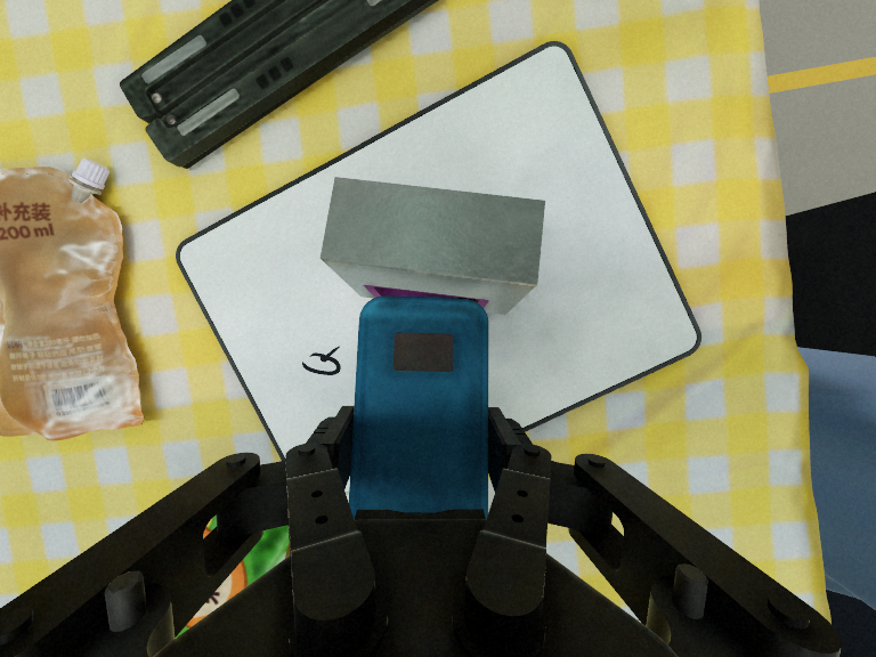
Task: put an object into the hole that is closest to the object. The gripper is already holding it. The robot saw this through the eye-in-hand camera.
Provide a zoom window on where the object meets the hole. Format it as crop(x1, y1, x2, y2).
crop(250, 160, 720, 630)
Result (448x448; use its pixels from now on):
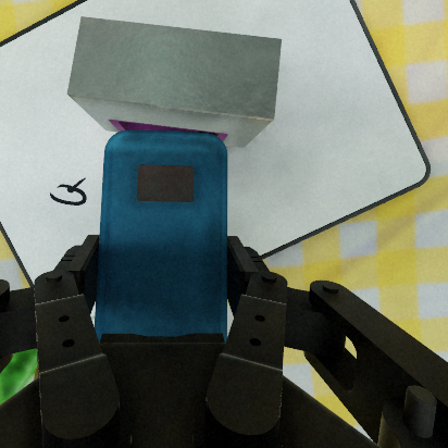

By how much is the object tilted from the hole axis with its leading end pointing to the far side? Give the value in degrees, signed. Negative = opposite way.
1

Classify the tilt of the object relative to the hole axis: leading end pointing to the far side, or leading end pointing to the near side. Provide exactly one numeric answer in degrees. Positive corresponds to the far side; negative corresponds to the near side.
1

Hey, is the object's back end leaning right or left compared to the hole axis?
Right

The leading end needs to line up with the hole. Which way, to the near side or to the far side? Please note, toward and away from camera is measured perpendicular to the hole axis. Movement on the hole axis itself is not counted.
Far side

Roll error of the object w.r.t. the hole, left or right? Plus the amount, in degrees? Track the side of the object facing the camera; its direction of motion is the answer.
Right, 4 degrees

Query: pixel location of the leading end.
(166, 135)

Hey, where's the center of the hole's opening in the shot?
(168, 132)

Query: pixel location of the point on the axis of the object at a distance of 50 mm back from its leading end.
(163, 242)

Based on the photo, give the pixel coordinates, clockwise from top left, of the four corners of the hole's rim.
(117, 121), (218, 133), (214, 141), (125, 130)

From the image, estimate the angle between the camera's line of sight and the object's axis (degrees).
78 degrees

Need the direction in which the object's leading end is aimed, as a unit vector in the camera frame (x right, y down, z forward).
[0.02, -0.99, 0.14]

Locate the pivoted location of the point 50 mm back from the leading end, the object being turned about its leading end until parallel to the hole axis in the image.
(152, 241)

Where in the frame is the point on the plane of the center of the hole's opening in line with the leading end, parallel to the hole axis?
(169, 117)

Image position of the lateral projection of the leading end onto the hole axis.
(166, 146)
